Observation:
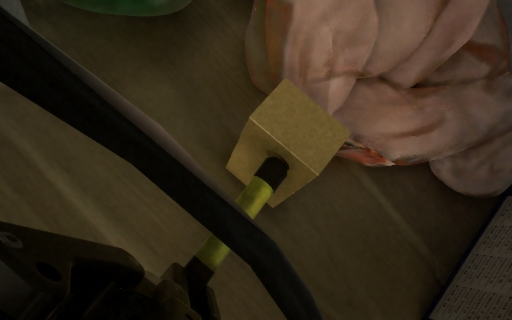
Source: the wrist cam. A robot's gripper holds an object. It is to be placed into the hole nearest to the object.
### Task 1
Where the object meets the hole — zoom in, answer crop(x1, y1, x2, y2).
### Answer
crop(240, 130, 340, 230)
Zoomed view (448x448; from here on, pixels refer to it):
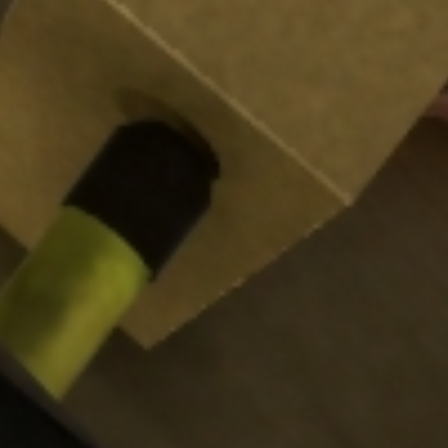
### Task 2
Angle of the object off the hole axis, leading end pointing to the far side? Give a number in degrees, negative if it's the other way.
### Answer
-5.5
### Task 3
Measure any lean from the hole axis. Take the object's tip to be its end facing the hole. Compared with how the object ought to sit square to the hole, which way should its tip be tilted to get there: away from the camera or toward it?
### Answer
Away from the camera
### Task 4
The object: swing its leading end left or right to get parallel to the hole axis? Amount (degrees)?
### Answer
0.0°
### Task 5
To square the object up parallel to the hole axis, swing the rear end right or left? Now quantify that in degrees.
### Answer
0.0°
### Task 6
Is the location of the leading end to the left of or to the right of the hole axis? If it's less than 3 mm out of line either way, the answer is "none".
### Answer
none
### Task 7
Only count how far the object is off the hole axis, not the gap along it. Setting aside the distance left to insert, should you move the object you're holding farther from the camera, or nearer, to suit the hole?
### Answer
Farther
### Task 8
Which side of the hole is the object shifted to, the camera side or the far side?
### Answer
The camera side, 7 mm.
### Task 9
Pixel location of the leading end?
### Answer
(180, 145)
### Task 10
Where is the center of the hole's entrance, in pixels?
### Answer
(167, 132)
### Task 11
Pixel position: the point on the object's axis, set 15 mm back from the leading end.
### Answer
(94, 248)
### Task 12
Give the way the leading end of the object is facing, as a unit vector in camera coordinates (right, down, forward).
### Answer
[0.63, -0.73, 0.26]
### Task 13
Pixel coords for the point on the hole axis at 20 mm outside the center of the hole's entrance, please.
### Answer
(59, 261)
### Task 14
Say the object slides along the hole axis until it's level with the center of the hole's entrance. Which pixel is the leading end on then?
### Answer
(198, 124)
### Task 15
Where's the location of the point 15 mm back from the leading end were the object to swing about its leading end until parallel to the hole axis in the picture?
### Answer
(96, 245)
